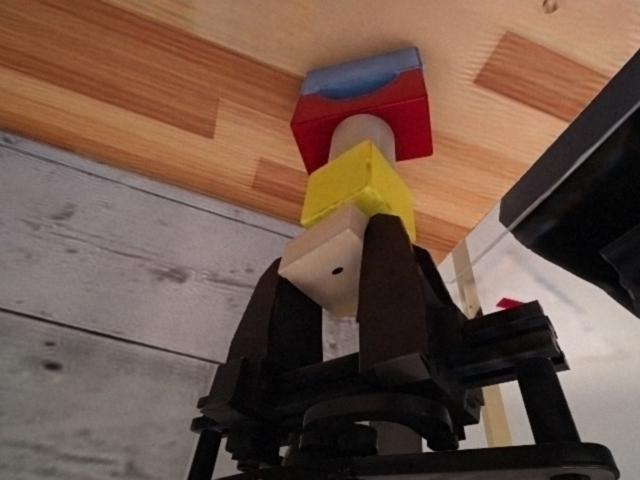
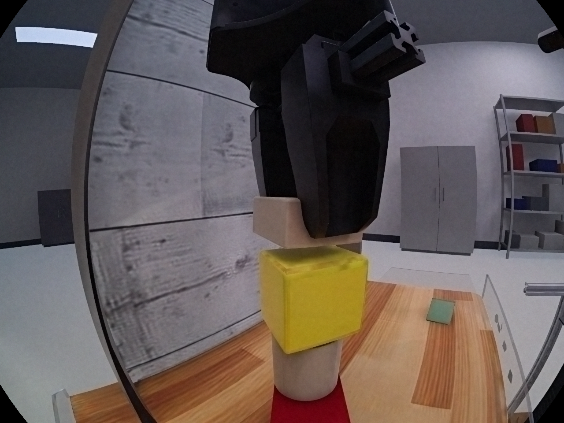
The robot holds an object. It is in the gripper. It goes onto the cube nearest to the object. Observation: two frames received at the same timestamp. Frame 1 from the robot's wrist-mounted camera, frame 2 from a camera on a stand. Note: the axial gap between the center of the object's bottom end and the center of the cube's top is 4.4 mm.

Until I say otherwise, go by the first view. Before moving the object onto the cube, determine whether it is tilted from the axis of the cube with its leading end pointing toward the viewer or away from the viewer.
Away
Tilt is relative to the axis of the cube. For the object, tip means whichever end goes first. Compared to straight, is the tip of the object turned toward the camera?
No
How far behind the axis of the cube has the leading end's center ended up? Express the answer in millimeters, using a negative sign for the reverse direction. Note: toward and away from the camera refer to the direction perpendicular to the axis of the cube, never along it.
3.1
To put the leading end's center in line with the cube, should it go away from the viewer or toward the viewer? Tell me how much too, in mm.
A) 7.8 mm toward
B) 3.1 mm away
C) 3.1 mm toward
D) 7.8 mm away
C
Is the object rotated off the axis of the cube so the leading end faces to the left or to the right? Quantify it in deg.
2° right
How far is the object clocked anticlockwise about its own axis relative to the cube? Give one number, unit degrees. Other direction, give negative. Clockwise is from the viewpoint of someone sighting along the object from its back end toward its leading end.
5
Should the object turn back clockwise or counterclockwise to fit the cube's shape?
clockwise
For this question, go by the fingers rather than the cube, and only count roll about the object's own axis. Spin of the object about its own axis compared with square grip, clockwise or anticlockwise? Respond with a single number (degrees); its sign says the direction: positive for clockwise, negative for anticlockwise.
-6
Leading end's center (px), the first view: (346, 249)
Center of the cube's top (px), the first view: (357, 234)
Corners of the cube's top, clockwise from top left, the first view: (298, 224), (368, 186), (416, 244), (349, 272)
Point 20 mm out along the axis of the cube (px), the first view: (355, 280)
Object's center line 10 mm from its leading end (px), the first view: (343, 271)
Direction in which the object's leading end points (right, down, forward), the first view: [0.13, -0.67, 0.73]
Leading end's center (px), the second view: (304, 238)
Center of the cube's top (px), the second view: (310, 252)
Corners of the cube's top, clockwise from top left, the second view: (259, 248), (326, 241), (370, 256), (284, 271)
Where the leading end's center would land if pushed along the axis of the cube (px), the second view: (304, 249)
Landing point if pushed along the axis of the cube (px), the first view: (346, 240)
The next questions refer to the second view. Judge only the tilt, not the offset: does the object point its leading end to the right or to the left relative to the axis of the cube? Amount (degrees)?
3° left
